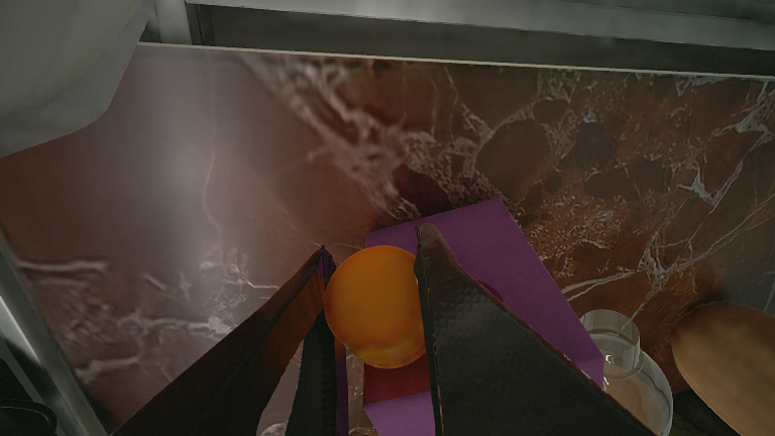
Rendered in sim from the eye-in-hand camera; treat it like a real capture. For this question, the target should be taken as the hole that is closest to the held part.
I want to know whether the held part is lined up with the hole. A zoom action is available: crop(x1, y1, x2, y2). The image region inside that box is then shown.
crop(150, 56, 530, 436)
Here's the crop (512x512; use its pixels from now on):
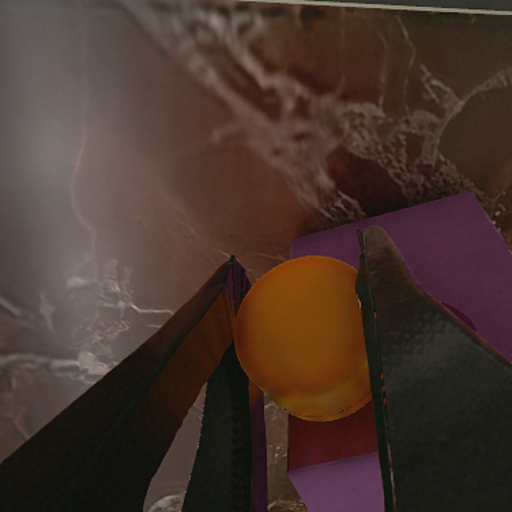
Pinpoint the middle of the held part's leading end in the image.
(324, 349)
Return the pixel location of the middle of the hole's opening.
(410, 347)
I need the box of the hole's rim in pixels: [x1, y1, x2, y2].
[345, 299, 480, 407]
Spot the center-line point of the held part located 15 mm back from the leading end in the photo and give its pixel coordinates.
(305, 321)
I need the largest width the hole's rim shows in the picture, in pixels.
137 px
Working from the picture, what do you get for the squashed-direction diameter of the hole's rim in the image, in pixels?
106 px
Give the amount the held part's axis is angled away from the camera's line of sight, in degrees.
25.9 degrees
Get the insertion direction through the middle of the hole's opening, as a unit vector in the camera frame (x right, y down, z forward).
[0.29, 0.81, 0.52]
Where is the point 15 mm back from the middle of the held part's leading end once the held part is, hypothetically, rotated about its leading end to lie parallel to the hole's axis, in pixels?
(304, 301)
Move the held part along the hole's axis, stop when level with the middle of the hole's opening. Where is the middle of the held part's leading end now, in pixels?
(335, 376)
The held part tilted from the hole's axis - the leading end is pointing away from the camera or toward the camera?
Away
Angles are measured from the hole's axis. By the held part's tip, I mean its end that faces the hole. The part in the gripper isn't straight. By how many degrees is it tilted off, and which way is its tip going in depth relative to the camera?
19.4°, tip away from the camera
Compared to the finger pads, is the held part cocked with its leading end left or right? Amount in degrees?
Left, 1.1 degrees
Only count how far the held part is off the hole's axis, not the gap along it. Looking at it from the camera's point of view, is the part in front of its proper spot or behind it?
front
